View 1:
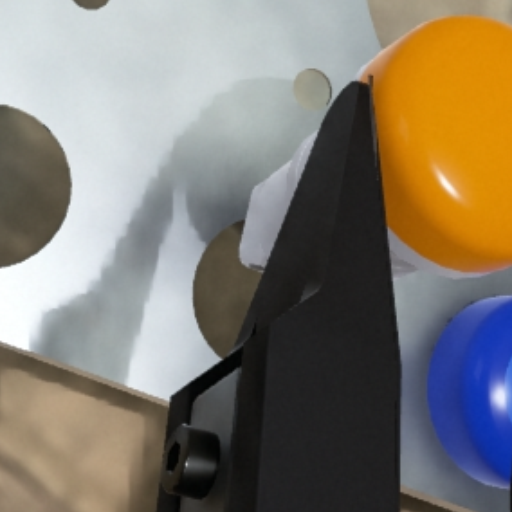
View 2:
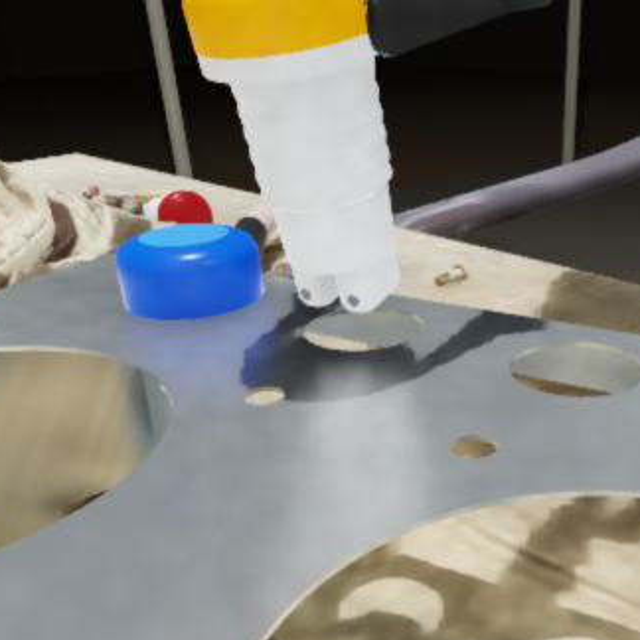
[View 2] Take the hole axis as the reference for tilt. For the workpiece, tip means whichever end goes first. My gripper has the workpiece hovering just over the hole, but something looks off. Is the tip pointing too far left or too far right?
Too far right.
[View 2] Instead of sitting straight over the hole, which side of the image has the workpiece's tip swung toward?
Right
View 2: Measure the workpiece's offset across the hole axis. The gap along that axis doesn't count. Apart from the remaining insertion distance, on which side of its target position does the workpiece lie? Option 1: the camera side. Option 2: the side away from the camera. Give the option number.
1
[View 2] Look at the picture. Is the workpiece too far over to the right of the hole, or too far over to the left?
left
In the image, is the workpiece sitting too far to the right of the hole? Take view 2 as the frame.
No
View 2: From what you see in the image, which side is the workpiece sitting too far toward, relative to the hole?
The left
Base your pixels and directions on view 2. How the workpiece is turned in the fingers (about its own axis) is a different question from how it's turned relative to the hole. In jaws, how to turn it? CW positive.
-2.3°
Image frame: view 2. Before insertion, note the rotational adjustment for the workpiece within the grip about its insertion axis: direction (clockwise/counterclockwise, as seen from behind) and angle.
Counterclockwise, 2.3°
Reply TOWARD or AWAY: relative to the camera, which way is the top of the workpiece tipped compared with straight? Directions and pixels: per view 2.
TOWARD
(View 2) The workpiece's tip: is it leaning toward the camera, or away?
away
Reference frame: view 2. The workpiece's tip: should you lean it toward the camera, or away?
toward
